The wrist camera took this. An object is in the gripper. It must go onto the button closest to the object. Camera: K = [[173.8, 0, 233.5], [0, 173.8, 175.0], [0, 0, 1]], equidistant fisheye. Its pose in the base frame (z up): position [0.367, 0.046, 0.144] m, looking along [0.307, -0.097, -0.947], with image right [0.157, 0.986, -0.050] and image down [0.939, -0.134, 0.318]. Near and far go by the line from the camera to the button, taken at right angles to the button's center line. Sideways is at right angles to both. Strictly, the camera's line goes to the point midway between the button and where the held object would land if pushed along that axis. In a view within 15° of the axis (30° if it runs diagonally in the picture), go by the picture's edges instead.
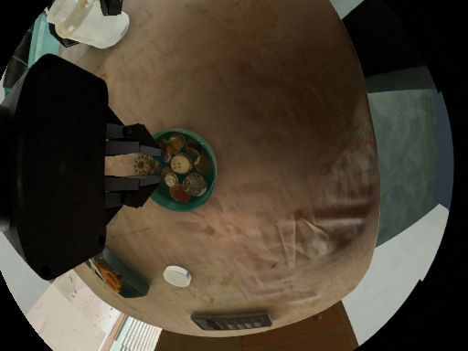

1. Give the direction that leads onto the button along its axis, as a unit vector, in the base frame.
[0.00, 0.00, -1.00]

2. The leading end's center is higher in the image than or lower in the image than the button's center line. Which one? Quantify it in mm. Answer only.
Higher, 4 mm

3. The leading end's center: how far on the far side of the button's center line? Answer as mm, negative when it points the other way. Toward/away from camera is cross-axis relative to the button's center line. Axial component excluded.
-2

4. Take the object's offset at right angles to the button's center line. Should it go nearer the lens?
No

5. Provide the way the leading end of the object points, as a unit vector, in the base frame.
[0.27, -0.04, -0.96]

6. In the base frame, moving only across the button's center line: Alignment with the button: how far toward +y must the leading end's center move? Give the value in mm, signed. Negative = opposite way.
-1

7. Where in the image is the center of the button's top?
(153, 166)

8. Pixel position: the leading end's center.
(147, 165)

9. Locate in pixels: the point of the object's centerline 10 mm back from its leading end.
(141, 165)

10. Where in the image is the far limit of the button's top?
(148, 169)

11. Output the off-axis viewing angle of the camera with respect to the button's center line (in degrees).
33°

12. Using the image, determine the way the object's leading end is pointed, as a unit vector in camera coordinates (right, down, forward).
[0.05, -0.05, 1.00]

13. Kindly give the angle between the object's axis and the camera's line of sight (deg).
32°

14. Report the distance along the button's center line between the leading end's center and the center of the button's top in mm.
14 mm

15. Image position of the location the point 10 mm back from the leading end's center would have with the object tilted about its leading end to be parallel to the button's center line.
(142, 168)

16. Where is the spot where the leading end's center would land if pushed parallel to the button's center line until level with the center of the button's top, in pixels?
(153, 162)
